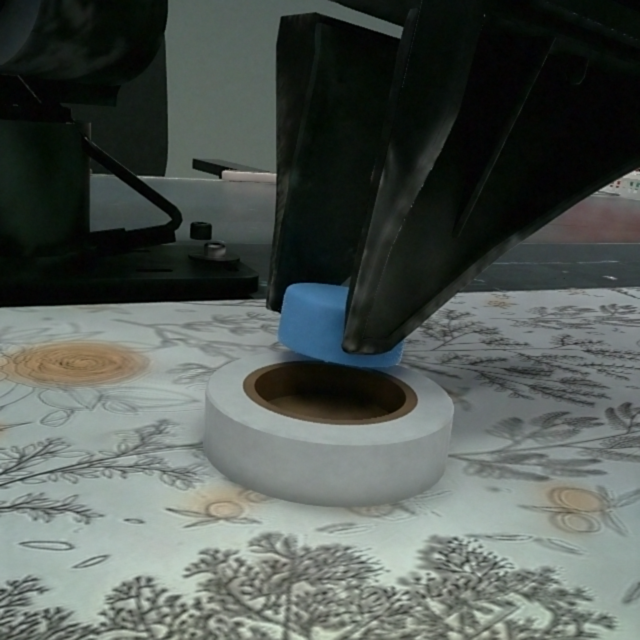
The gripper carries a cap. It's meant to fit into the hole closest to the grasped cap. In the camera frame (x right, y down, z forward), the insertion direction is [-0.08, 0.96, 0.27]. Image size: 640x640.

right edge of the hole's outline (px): [406, 396]
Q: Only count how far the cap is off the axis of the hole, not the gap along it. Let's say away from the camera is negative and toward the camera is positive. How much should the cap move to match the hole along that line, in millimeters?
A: +19.4 mm
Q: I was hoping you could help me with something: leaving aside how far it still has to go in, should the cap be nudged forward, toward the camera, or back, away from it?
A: forward
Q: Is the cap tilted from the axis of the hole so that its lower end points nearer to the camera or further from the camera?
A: nearer
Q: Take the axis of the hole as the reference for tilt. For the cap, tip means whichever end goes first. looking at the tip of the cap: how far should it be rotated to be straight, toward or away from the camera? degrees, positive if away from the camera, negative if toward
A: +4°
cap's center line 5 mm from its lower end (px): [342, 330]
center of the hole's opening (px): [330, 389]
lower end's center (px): [338, 348]
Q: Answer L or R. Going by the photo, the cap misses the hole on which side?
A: R
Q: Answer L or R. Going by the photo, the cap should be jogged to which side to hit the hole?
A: L
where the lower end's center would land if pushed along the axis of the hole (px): [337, 363]
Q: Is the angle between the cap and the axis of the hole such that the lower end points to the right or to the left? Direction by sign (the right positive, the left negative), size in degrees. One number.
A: -5
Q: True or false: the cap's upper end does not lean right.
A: false
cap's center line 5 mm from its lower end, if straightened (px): [340, 330]
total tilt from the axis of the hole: 7 deg
